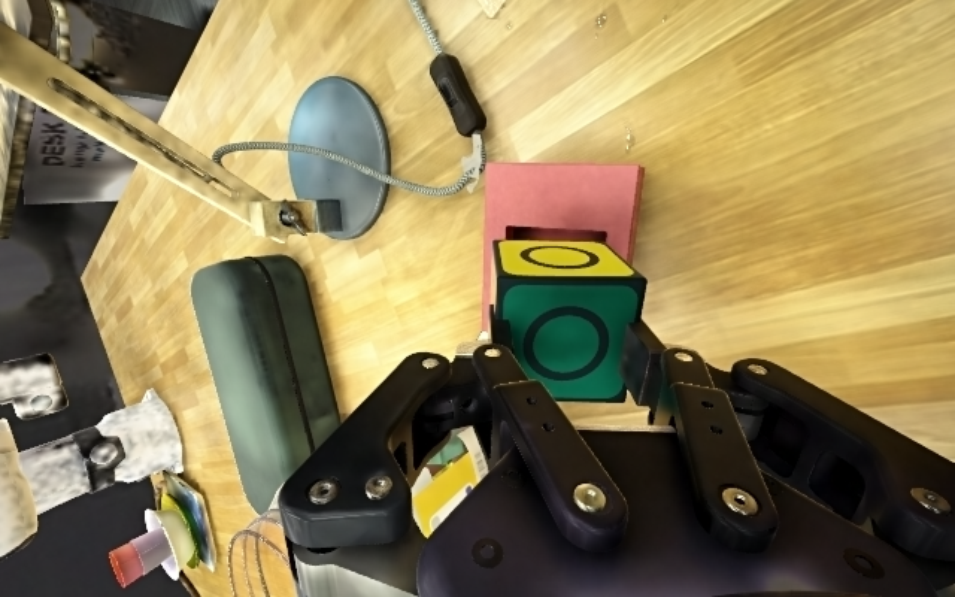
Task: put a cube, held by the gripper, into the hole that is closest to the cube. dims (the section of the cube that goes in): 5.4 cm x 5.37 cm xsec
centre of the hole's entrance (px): [551, 277]
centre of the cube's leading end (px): [544, 292]
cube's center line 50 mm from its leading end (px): [563, 338]
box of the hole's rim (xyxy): [501, 225, 607, 329]
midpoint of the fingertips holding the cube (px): [558, 324]
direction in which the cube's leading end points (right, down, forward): [0.01, -0.37, 0.93]
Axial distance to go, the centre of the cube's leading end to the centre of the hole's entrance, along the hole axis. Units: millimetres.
Unclear from nearly end-on: probably 25 to 49 mm. A side view would settle it.
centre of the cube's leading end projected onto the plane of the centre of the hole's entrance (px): [552, 279]
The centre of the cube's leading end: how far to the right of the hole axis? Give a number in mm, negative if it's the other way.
+0.8
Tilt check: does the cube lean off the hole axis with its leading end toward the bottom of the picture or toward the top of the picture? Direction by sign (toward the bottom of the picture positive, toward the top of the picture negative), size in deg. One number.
-5.9
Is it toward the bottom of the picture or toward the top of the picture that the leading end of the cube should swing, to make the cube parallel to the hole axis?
down
